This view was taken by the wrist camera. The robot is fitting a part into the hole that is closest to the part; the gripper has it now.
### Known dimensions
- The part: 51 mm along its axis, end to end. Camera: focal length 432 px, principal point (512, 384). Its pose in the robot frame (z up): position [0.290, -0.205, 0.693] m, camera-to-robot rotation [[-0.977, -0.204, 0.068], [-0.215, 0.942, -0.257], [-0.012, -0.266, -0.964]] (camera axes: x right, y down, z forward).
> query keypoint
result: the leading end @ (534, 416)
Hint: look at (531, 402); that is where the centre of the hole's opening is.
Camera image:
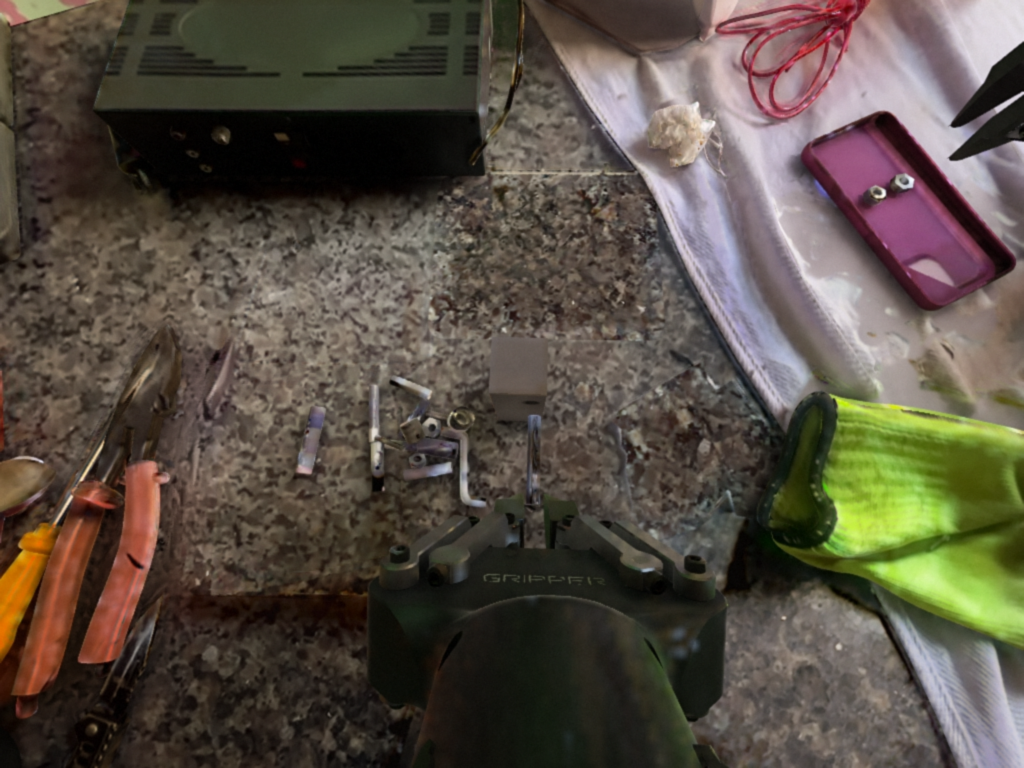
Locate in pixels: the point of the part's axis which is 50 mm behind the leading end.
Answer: (532, 510)

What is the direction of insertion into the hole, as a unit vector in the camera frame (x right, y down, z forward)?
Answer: [0.04, -0.96, 0.27]

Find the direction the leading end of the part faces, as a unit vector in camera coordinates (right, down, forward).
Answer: [0.03, -0.97, 0.26]

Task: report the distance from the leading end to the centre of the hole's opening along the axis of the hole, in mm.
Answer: 8 mm

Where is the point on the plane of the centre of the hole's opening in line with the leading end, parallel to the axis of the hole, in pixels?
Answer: (534, 402)

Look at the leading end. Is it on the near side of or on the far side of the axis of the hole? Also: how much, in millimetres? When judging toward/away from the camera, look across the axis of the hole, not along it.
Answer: Unclear from this view: probably between 11 mm to the near side and 0 mm. A closer look or another angle would help.

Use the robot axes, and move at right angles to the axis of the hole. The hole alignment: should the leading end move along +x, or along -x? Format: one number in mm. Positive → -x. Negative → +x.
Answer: -2

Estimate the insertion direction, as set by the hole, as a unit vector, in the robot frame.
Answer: [0.18, -0.98, 0.00]

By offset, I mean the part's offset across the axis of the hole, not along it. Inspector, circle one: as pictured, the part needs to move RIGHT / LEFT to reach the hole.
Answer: Left

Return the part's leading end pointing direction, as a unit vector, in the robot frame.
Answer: [0.18, -0.98, 0.01]

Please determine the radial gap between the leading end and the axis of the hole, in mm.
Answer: 3 mm
